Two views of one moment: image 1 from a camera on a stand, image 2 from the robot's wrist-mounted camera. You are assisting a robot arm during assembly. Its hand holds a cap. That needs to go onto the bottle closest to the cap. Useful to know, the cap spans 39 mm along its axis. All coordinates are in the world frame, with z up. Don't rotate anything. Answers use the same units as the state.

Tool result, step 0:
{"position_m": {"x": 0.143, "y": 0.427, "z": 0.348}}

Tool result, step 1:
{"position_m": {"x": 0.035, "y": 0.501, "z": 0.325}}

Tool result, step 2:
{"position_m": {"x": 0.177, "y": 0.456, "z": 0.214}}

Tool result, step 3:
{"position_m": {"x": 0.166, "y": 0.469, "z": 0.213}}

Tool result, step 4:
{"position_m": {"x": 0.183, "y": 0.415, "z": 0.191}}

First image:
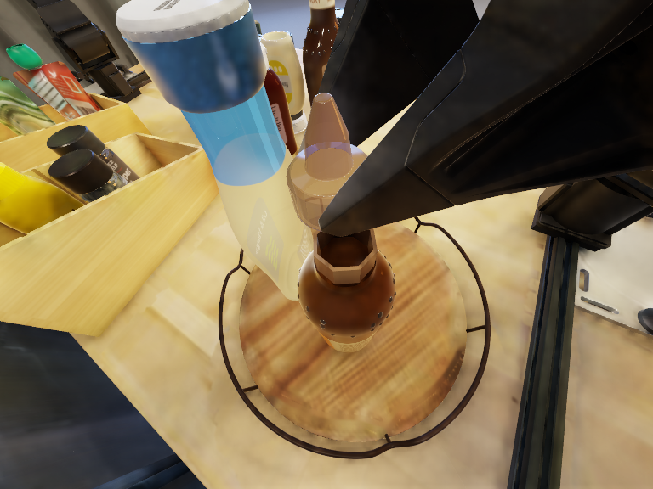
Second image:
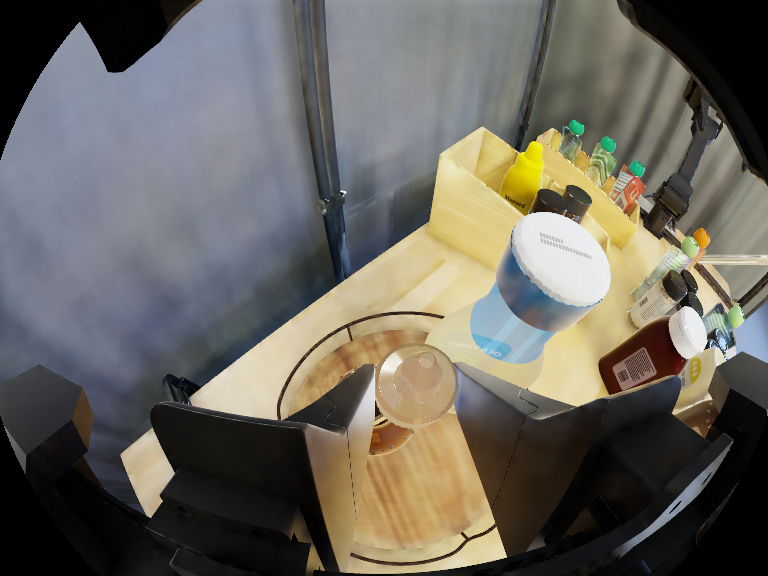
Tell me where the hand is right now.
{"x": 0.183, "y": 0.415, "z": 0.191}
